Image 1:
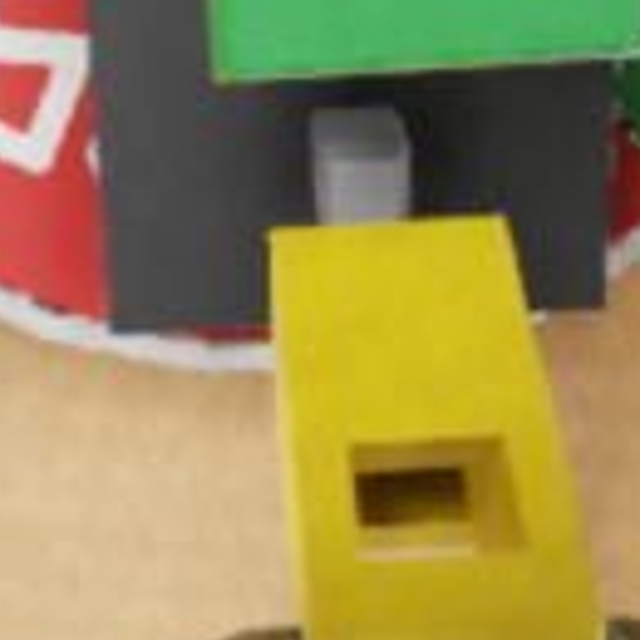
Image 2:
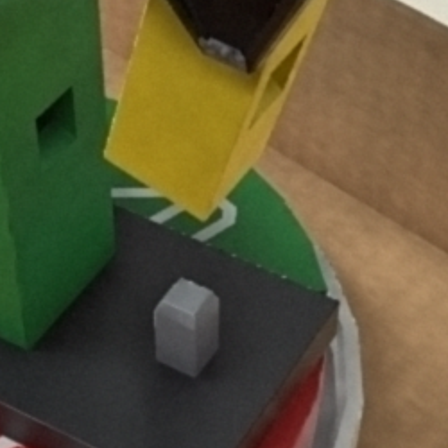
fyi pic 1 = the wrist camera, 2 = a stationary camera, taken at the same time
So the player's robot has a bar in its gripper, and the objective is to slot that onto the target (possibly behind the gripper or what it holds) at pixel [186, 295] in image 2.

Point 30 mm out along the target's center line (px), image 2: (185, 122)
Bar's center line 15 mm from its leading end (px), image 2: (215, 69)
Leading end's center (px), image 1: (385, 318)

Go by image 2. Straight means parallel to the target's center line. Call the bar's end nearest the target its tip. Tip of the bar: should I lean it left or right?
Right.

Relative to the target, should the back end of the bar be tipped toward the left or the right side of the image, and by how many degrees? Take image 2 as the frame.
Toward the left side, 13 degrees

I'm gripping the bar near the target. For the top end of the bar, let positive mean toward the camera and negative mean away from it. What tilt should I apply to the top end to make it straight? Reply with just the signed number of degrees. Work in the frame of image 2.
-8

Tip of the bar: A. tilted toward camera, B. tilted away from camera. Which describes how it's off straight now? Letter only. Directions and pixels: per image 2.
B
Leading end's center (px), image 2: (184, 156)

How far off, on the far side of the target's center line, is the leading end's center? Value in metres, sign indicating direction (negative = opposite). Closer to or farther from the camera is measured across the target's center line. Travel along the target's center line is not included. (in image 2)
-0.001

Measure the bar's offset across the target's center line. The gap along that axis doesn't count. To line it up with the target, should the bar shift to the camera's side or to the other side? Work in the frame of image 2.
the other side
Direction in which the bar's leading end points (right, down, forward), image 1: [-0.03, -0.72, 0.70]
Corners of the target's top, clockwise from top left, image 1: (325, 157), (406, 153), (406, 232), (327, 236)
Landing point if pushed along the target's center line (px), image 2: (185, 299)
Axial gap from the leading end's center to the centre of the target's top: 0.025 m
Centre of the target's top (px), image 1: (366, 195)
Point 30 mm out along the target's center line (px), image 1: (405, 340)
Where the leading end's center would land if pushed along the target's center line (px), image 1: (356, 199)
